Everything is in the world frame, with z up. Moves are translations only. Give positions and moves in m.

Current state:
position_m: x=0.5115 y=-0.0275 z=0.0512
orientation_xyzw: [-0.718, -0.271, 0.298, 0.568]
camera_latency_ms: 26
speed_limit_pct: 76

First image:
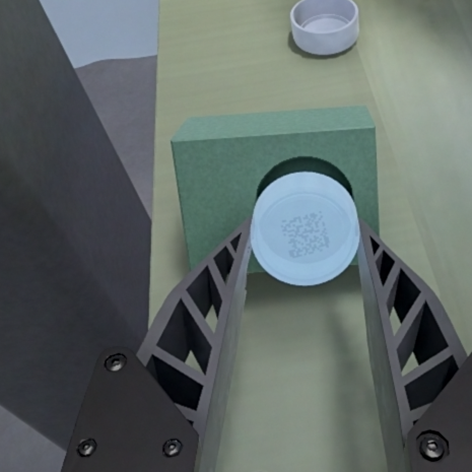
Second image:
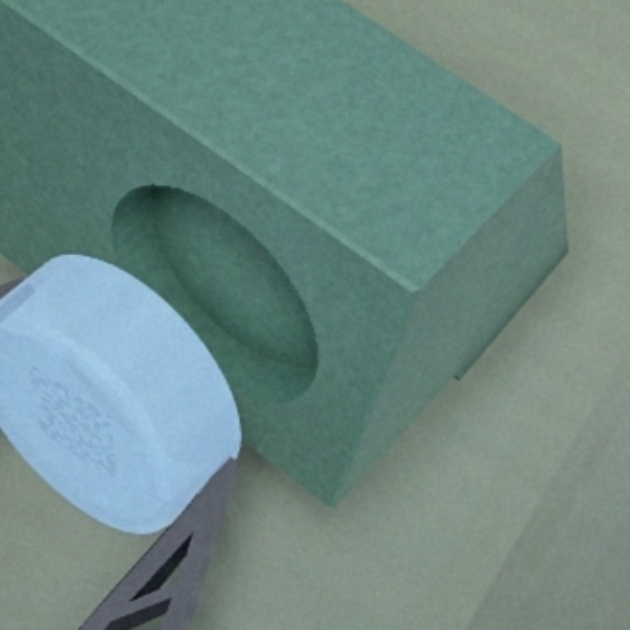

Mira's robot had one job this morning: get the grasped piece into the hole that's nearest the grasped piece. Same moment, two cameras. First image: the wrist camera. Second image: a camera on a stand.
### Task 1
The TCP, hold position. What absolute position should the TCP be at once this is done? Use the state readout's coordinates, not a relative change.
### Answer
x=0.5115 y=-0.0275 z=0.0512
